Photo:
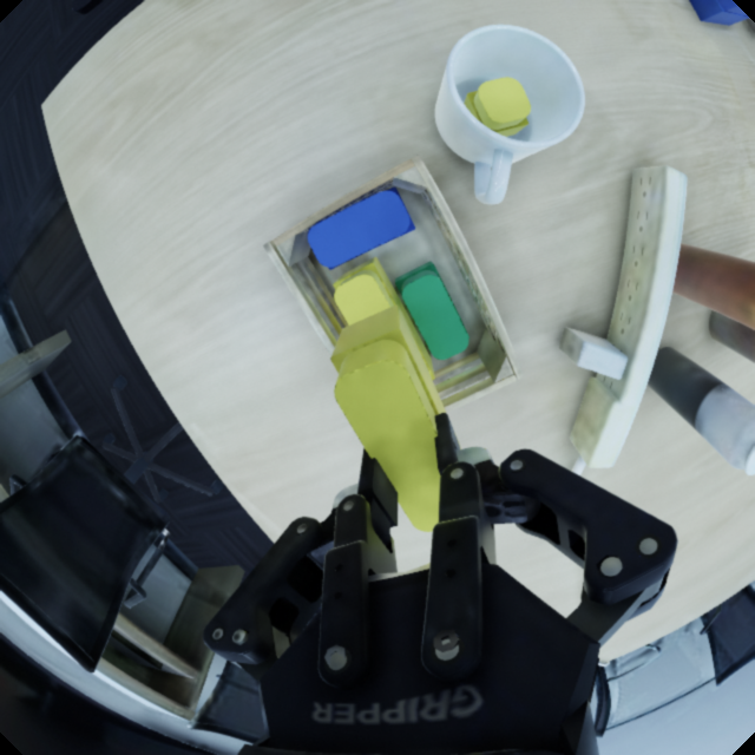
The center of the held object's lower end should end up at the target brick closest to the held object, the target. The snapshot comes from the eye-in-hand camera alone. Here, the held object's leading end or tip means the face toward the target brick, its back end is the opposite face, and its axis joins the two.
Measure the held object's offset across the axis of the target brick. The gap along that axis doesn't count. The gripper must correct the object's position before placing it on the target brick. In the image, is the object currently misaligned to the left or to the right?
To the left
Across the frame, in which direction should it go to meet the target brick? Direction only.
right
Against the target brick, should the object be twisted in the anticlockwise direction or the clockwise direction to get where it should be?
anticlockwise
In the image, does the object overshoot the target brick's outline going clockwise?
Yes.
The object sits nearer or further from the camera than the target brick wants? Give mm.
Further, 20.8 mm.
